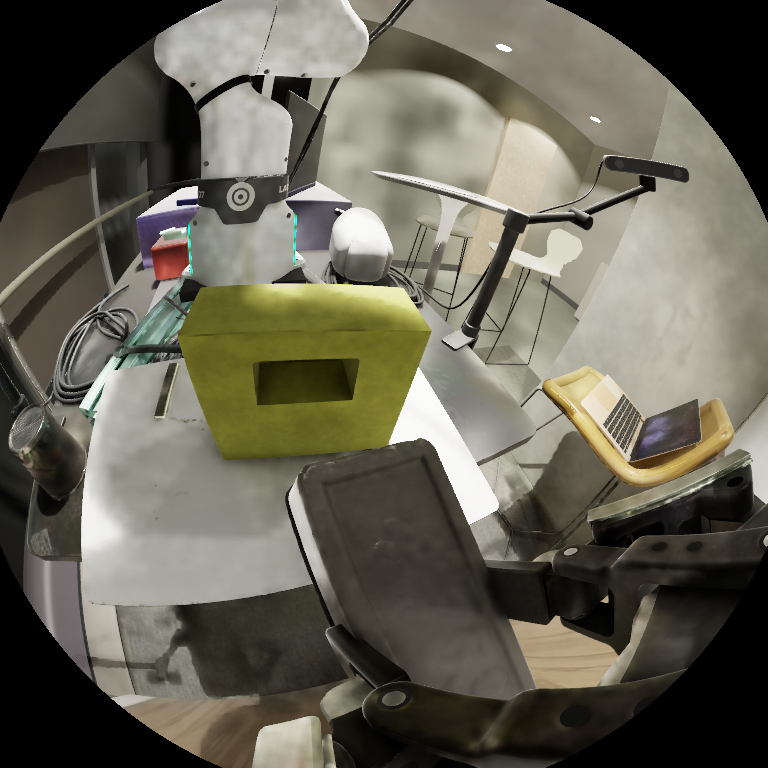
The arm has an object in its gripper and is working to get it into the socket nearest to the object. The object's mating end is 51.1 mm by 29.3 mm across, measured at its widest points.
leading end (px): [353, 461]
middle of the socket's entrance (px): [305, 382]
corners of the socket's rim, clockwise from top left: [249, 362], [360, 358], [352, 400], [257, 405]
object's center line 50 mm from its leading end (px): [406, 593]
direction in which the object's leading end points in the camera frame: [-0.36, -0.83, 0.42]
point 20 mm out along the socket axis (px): [309, 414]
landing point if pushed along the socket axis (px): [331, 361]
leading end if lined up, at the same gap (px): [319, 481]

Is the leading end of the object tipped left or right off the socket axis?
left

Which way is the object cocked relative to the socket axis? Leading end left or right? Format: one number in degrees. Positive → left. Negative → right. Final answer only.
7.4

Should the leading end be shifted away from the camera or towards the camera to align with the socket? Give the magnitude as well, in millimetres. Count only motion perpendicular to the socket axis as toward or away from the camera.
away, 11 mm

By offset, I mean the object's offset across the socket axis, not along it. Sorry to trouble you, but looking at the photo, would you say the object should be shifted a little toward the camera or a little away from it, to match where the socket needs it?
away

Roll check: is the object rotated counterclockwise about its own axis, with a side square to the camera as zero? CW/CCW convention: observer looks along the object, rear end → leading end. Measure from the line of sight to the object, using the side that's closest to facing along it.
no

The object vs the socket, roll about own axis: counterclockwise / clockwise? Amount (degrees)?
clockwise, 8.2 degrees

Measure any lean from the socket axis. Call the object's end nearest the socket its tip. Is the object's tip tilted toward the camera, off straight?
Yes.
